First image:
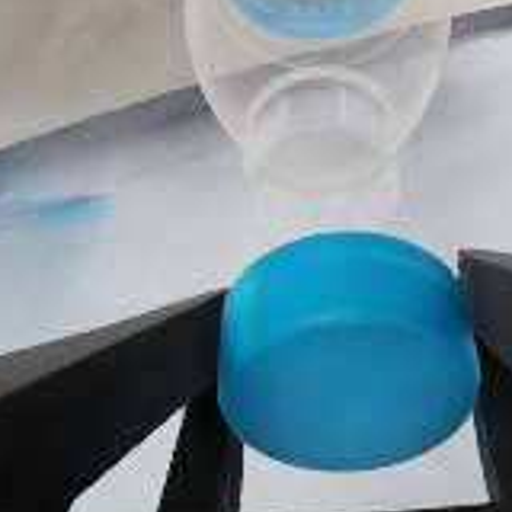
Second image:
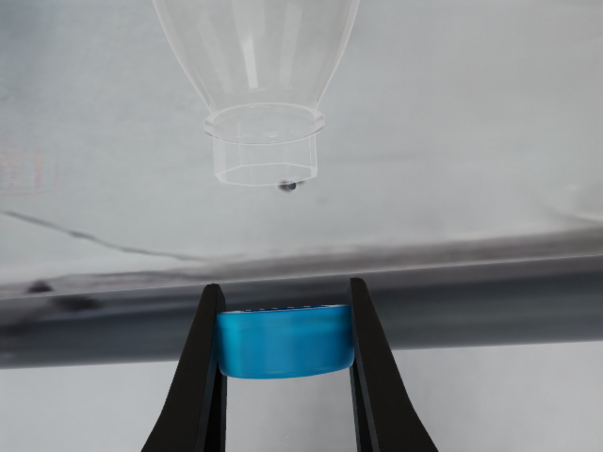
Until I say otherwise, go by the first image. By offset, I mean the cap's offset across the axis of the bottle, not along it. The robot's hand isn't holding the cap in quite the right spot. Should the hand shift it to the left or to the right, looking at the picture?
It should shift it to the left.
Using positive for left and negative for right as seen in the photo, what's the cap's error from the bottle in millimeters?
-2.2 mm
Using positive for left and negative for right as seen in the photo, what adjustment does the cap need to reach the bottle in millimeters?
+2.2 mm
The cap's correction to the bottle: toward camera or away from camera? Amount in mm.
Away from camera, 2.9 mm.
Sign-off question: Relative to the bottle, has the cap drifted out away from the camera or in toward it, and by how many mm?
In toward the camera, 2.9 mm
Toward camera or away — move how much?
2.9 mm away from the camera.
